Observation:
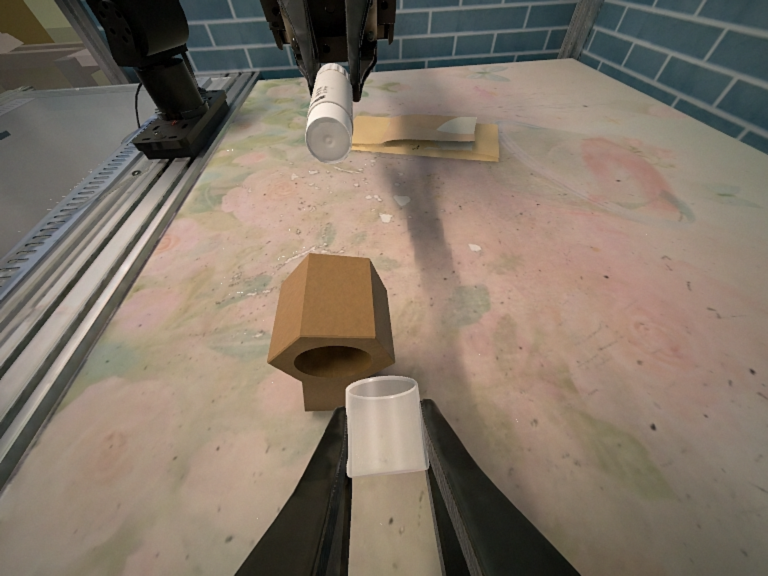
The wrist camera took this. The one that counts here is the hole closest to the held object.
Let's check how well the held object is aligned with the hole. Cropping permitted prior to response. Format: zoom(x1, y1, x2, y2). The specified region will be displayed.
zoom(190, 220, 480, 510)
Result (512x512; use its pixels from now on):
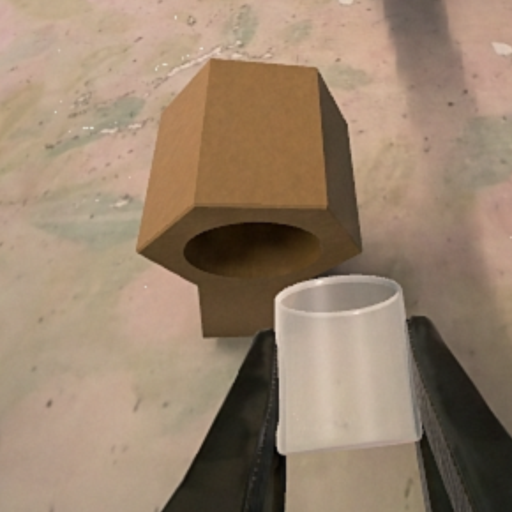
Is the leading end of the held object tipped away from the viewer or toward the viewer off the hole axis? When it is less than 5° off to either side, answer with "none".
none
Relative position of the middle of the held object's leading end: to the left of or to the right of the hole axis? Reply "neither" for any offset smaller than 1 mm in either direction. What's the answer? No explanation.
Right
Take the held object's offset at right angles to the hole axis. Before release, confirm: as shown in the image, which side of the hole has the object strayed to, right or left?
Right
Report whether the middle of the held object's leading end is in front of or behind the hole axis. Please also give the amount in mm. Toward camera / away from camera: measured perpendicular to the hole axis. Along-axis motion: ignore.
In front, 7.4 mm
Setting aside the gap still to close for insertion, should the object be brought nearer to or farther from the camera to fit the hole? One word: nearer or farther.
farther
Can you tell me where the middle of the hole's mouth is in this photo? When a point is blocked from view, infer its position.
[254, 253]
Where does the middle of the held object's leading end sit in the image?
[338, 295]
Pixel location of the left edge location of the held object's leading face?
[274, 300]
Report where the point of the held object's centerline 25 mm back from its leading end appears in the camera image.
[350, 445]
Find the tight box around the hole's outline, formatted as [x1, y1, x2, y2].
[183, 222, 322, 278]
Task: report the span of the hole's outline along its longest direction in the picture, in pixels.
140 px
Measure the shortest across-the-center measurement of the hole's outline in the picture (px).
56 px
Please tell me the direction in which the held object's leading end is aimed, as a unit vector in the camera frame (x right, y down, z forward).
[-0.08, -0.81, 0.59]
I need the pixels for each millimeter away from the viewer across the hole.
1.8
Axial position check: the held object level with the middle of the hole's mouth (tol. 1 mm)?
No
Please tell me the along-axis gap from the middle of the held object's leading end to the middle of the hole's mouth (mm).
13.2 mm
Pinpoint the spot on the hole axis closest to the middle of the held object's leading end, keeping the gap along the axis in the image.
[253, 313]
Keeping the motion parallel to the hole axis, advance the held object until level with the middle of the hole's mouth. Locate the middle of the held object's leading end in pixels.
[333, 235]
